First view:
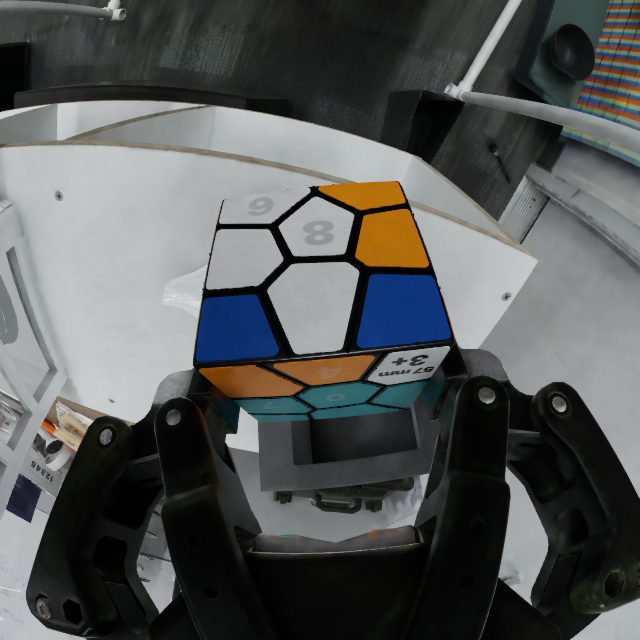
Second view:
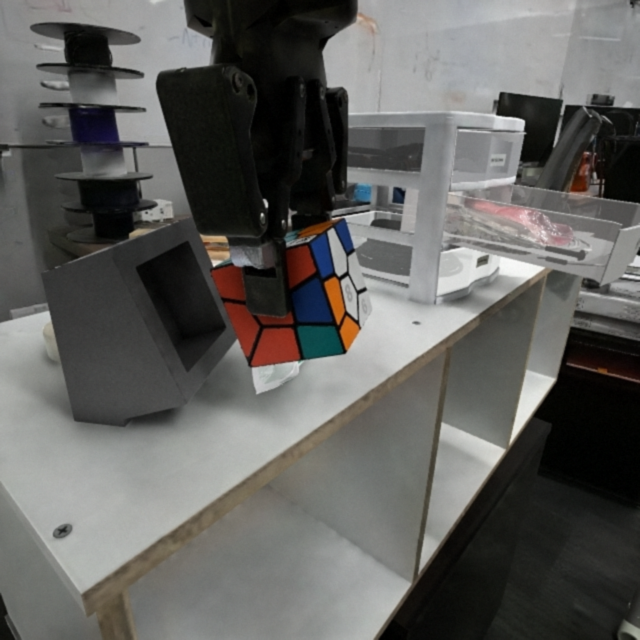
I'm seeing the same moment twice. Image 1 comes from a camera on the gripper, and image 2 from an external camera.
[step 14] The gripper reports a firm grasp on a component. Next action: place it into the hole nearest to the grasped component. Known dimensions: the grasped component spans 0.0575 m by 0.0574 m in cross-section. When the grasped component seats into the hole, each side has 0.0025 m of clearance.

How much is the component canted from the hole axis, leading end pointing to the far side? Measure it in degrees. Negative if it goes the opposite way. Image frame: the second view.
10
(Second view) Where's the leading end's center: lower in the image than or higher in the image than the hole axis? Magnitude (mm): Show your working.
Leading end at [254, 301], hole at [187, 302]
Gap along the axis ≈ 39.4 mm
Pushed straight in, it lands at [195, 318]
Its miss has a component of 17.5 px toward the bottom of the picture
Scale that way ≈ 1.7 px/mm
Offset = 17.5 / 1.7 = 10.3 mm
=> 10.3 mm lower
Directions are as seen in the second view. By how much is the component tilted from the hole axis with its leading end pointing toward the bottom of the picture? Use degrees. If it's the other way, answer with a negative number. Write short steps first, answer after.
Leading end at [254, 301]
50 mm back along its center line: [332, 283]
If it were straight, that would be at [336, 277]
The difference has a component of 4.3 px toward the bottom of the picture
At about 1.87 px/mm, that's 4.3 / 1.87 = 2.3 mm
Its rear end leans asin(2.3 / 50) = 3° that way, so its leading end points toward the top of the picture
=> -3
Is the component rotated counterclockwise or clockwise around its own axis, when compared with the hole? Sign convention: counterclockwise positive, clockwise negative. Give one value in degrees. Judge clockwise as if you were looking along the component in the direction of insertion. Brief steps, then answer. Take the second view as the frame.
Across its leading end, its midline runs from [235, 253] to [271, 345]
Matched to the hole, that would run from [235, 254] to [271, 344]
So it's rolled about 1° clockwise
=> -1
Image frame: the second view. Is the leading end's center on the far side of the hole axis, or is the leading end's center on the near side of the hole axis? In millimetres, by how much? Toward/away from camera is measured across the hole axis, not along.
2.5 mm to the far side
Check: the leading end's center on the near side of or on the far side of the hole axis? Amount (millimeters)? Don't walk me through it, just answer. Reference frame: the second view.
2.5 mm to the far side
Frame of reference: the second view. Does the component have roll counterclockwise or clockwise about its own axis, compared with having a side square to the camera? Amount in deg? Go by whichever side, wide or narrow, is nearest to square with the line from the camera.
15° counterclockwise
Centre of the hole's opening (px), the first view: [348, 397]
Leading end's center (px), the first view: [327, 348]
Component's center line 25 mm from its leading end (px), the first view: [323, 317]
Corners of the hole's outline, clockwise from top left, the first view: [287, 352], [398, 330], [421, 448], [293, 465]
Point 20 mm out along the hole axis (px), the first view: [340, 386]
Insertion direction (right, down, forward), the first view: [0.26, 0.47, 0.85]
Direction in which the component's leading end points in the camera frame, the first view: [0.08, 0.50, 0.86]
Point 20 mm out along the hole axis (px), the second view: [217, 293]
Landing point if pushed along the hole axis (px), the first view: [345, 378]
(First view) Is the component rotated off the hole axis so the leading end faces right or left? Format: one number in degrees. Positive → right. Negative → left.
-10
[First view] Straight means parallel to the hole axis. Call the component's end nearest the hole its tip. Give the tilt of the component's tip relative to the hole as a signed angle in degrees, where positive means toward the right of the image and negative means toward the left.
-10°
